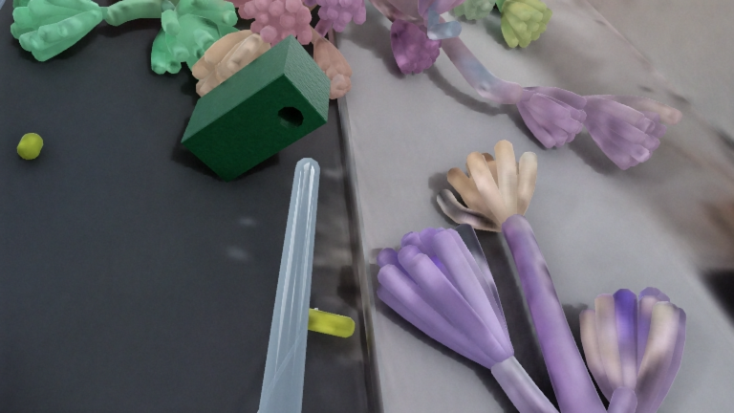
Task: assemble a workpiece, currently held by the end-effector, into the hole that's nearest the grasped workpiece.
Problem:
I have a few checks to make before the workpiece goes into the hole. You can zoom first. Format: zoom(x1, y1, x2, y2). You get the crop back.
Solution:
zoom(220, 40, 430, 250)
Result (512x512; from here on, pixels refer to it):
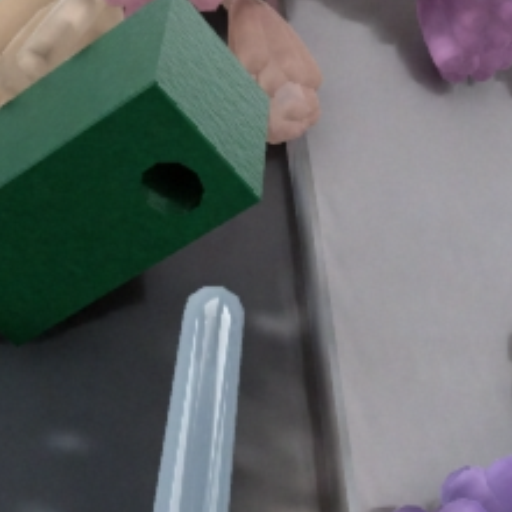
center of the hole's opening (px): [171, 188]
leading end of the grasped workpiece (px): [215, 302]
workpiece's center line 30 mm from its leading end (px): [198, 454]
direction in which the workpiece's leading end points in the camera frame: [-0.03, -0.56, 0.83]
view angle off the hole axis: 35°
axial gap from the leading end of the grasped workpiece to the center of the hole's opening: 19 mm
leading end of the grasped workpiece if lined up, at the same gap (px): [155, 283]
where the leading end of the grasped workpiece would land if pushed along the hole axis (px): [226, 207]
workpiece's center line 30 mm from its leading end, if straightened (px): [192, 489]

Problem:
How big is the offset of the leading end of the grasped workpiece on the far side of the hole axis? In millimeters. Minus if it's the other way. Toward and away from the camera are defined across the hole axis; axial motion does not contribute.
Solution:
1

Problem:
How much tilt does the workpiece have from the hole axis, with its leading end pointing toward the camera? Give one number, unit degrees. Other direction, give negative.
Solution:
-9

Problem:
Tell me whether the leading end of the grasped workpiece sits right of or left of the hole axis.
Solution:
right

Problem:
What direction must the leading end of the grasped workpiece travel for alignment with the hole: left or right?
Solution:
left
